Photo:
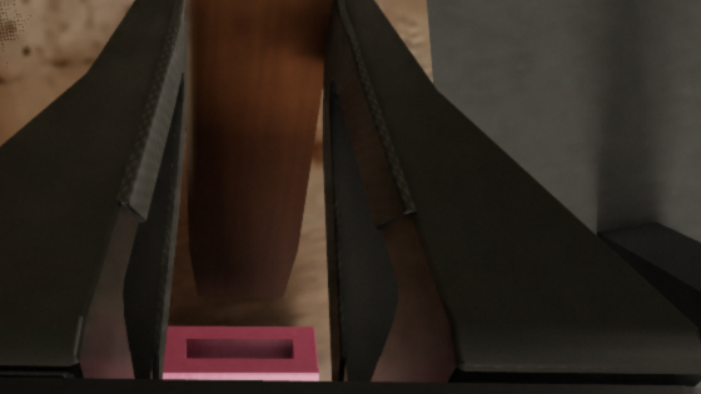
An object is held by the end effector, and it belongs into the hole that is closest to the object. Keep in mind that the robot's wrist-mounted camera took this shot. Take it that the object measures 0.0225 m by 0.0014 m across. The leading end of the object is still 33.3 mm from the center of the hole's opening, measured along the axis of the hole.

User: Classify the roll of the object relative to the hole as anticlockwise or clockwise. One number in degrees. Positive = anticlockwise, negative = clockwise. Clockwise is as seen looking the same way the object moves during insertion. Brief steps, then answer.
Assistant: Across its leading end, its midline runs from (197, 293) to (283, 294)
Matched to the hole, that would run from (197, 293) to (283, 294)
So it's rolled about 0°
Final answer: 0
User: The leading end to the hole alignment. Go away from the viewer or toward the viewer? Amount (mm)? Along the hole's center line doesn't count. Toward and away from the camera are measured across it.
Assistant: Away, 15.5 mm
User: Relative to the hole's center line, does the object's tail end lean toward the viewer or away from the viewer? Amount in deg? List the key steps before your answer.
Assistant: Leading end at (240, 294)
50 mm back along its center line: (249, 156)
If it were straight, that would be at (248, 102)
The difference has a component of 43.2 px toward the viewer
At about 2.84 px/mm, that's 43.2 / 2.84 = 15.2 mm
Its tail end leans asin(15.2 / 50) = 18° that way, so its leading end points away from the viewer
Final answer: Toward, 18°
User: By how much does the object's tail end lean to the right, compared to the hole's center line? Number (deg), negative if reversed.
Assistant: +1
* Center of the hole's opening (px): (239, 348)
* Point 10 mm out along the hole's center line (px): (240, 320)
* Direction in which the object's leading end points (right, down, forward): [-0.09, 0.61, 0.79]
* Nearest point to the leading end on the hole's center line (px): (243, 249)
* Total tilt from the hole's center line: 18°
